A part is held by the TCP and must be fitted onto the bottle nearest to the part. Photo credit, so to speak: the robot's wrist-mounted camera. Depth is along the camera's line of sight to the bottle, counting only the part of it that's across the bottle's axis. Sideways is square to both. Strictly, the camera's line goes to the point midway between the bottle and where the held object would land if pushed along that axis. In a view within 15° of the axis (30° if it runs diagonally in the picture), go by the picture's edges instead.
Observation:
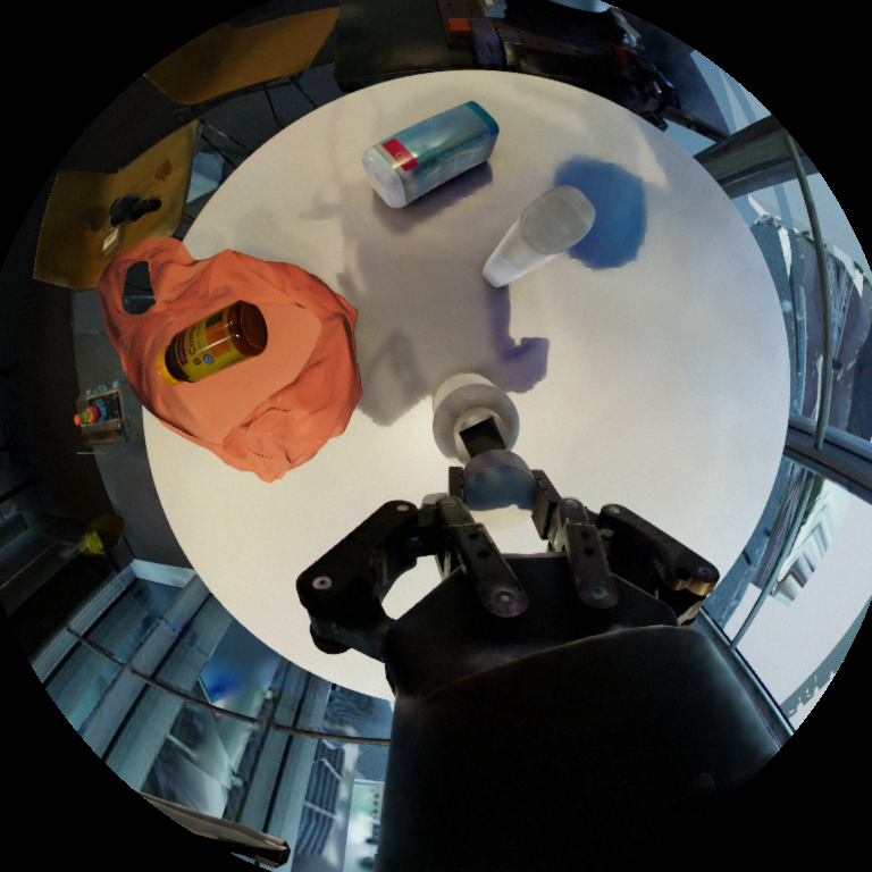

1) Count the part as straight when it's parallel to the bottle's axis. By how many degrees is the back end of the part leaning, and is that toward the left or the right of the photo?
5°, toward the left.
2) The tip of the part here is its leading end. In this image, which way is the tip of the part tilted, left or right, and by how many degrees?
Right, 5 degrees
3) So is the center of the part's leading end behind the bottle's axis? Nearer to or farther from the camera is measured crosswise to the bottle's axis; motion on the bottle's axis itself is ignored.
Yes
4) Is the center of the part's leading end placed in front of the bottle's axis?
No
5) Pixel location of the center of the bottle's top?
[482, 440]
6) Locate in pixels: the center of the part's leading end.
[495, 481]
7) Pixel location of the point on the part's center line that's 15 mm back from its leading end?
[499, 496]
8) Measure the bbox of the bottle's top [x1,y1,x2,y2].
[455, 413, 509, 466]
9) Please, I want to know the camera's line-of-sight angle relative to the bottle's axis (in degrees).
21 degrees
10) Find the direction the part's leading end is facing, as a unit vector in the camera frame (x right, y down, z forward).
[0.04, -0.38, 0.92]
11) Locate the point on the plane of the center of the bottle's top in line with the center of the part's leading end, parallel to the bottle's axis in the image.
[490, 469]
